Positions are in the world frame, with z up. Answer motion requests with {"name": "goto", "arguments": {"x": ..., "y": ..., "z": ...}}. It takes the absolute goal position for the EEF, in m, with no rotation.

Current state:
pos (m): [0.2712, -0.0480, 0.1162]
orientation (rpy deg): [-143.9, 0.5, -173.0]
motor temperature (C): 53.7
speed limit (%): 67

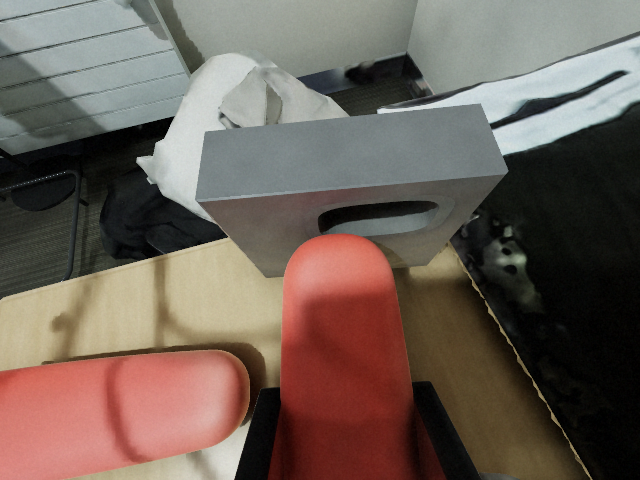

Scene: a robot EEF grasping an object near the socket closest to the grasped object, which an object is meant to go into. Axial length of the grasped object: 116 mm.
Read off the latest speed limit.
67%
